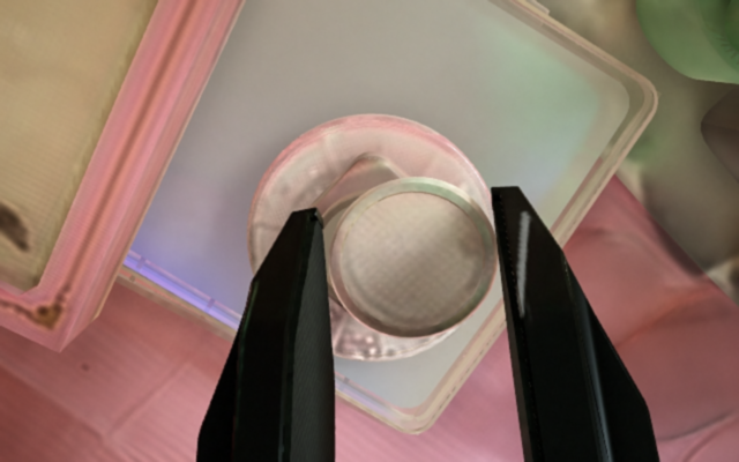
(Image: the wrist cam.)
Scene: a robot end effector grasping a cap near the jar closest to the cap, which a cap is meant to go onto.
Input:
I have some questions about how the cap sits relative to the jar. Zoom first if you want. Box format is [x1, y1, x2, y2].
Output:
[260, 80, 580, 400]
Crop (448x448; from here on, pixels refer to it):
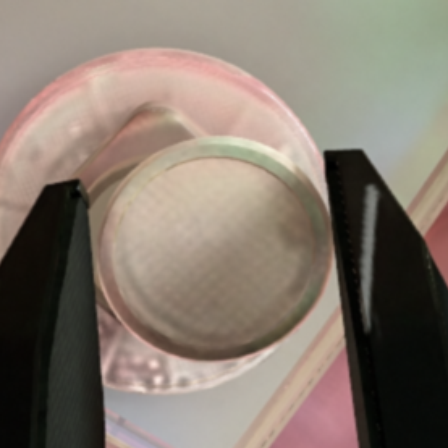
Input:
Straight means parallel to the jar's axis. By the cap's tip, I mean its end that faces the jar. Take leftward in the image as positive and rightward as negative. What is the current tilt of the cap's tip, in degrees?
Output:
-5.8°
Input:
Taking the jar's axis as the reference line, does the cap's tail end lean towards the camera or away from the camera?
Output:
towards
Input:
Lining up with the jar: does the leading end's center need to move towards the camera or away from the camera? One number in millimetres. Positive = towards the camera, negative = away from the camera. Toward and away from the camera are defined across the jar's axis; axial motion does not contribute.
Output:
-1.5
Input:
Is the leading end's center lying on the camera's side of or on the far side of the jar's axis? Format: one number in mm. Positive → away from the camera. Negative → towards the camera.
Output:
-1.5
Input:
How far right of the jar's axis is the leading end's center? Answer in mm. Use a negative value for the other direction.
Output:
+8.1
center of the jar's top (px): [158, 240]
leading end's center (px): [215, 245]
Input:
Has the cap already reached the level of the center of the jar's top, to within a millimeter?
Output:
no
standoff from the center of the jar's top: 8.7 mm
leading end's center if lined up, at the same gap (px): [157, 260]
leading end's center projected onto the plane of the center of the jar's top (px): [212, 226]
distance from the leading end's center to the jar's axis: 8.3 mm
